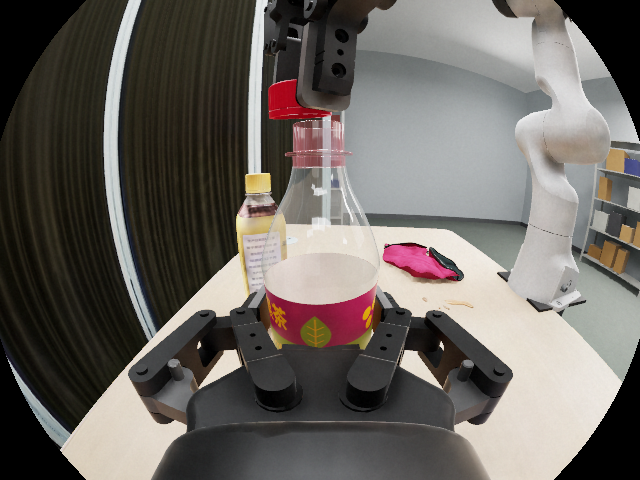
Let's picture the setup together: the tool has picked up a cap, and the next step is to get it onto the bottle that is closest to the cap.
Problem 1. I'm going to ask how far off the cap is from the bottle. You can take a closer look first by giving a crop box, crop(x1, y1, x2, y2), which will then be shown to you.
crop(210, 40, 360, 190)
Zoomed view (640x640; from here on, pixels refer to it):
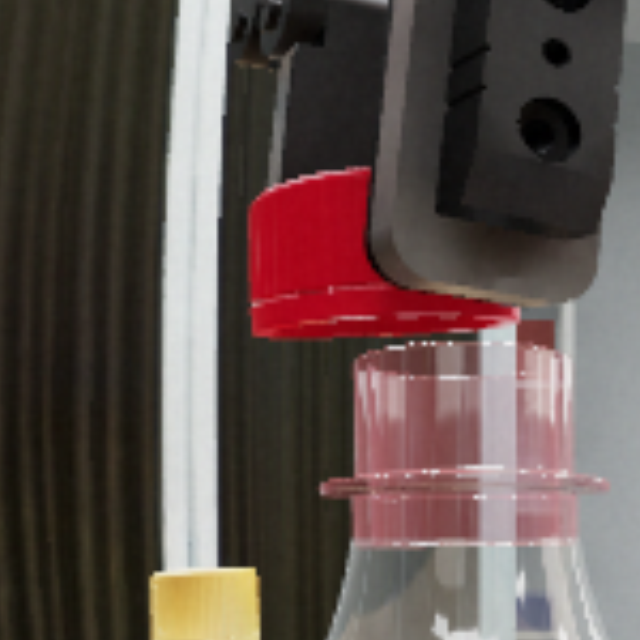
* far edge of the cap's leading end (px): [390, 335]
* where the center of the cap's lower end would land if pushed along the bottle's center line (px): [386, 354]
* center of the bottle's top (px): [462, 359]
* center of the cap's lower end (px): [386, 326]
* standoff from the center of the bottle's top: 3 mm
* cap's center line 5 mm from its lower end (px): [384, 283]
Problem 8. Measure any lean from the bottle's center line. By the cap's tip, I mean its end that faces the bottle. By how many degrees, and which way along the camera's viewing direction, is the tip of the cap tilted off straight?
8° away from the camera
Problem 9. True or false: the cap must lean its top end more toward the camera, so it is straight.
False
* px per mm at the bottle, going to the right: 8.8
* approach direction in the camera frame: [0.00, 0.95, 0.32]
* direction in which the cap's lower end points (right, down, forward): [0.02, 0.90, 0.44]
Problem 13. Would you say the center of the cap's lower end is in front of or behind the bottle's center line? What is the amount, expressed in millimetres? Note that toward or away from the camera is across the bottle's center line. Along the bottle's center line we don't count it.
Hard to tell from this view: probably between 8 mm in front and 4 mm behind. I'd look again from closer, or from another side.
